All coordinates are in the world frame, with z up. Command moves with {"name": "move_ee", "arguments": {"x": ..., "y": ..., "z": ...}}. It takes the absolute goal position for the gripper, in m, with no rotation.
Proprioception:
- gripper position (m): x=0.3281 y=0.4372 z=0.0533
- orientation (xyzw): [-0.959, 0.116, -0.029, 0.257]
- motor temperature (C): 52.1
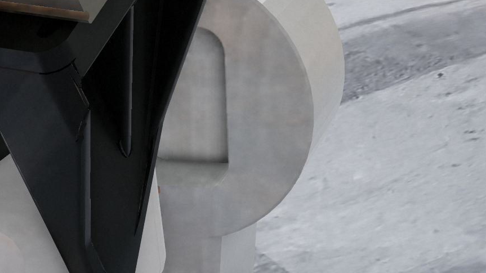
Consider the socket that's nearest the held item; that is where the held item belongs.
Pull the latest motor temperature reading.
52.1 C
